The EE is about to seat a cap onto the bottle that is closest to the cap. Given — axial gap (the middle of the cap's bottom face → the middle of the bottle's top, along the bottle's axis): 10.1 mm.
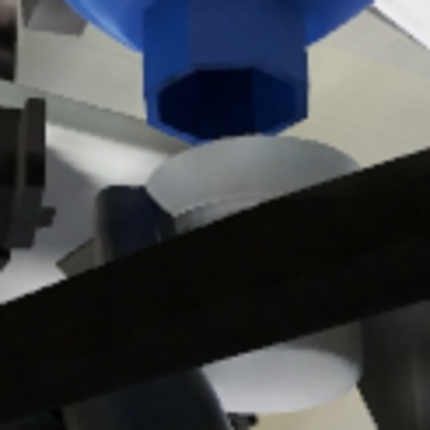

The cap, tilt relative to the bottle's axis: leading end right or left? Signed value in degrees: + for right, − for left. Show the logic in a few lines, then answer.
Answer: Leading end at (253, 188)
20 mm back along its center line: (269, 353)
If it were straight, that would be at (263, 354)
The difference has a component of 6.9 px right
At about 9.56 px/mm, that's 6.9 / 9.56 = 0.7 mm
Its back end leans asin(0.7 / 20) = 2° that way, so its leading end points left
Answer: -2
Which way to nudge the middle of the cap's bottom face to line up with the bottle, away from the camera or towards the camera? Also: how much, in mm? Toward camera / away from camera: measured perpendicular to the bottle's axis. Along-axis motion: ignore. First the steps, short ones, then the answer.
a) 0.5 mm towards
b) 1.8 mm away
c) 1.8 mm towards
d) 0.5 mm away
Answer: Leading end at (253, 188), bottle at (226, 105)
Gap along the axis ≈ 10.1 mm
Pushed straight on, it lands at (249, 112)
Its miss has a component of 8.1 px away from the camera
Scale that way ≈ 4.41 px/mm
Offset = 8.1 / 4.41 = 1.8 mm
Answer: c
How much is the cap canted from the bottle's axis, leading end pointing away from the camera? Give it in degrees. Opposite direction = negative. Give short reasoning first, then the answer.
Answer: If it were straight, the cap would be seen about 62° from end-on
It's seen about 61° from end-on
Its back end leans 62 - 61 = 1° towards the camera, so its leading end points away from the camera
Answer: 1
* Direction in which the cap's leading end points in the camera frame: [0.01, -0.86, 0.51]
